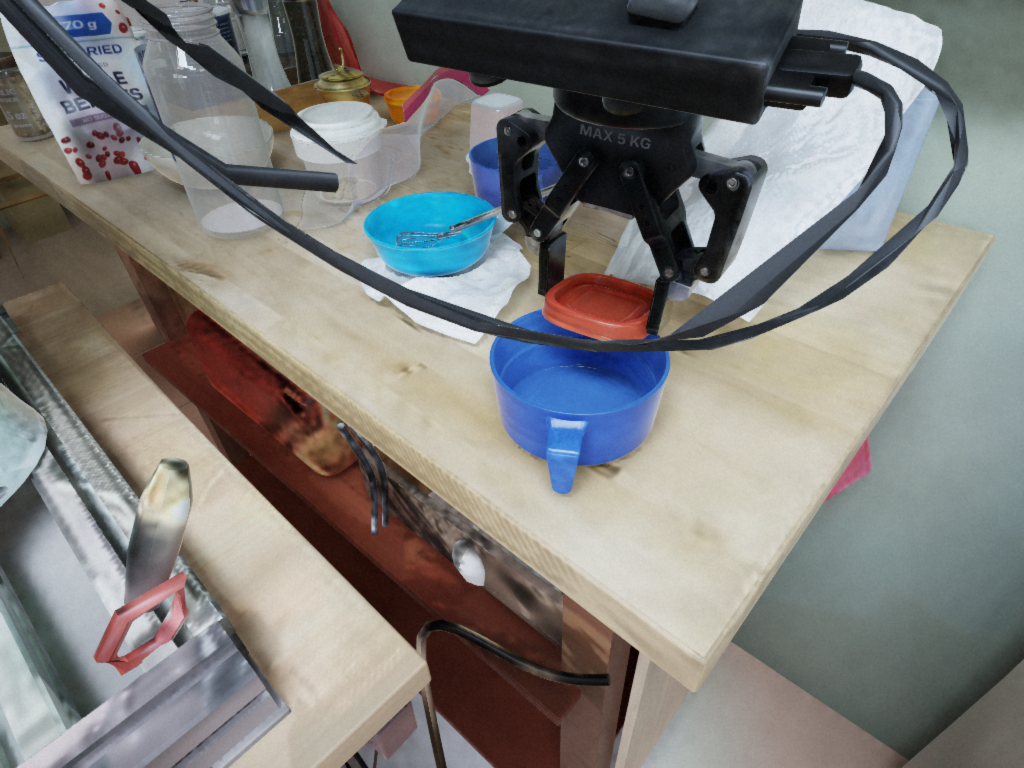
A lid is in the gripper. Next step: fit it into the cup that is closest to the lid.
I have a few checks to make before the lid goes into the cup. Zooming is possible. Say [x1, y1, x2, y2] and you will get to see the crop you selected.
[440, 110, 830, 500]
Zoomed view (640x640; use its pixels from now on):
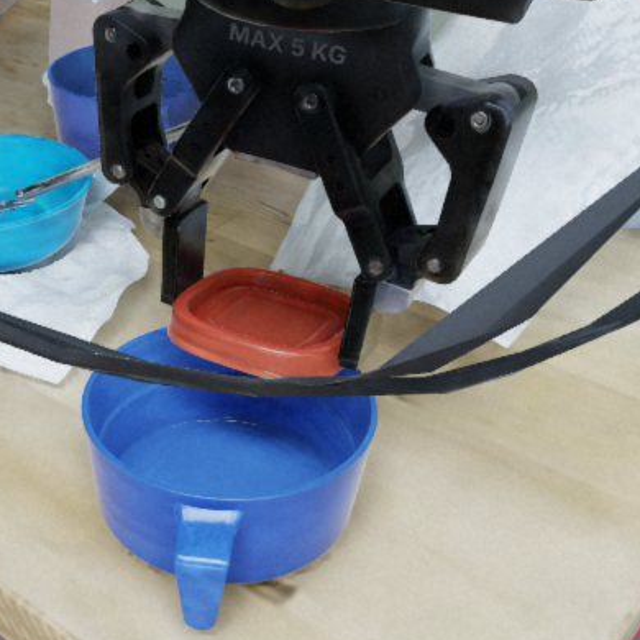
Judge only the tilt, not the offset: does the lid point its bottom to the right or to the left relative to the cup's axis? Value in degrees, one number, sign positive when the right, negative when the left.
-5
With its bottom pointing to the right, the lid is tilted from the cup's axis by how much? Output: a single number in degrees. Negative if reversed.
-5
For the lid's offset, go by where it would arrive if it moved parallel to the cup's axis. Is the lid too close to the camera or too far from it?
Too far
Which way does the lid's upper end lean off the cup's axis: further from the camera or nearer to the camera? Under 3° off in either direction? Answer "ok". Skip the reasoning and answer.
further
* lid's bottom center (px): (268, 335)
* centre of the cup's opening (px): (227, 399)
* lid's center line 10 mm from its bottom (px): (272, 311)
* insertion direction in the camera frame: [0.03, 0.76, 0.64]
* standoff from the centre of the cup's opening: 9.1 mm
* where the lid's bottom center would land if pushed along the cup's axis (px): (267, 355)
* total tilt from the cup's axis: 9°
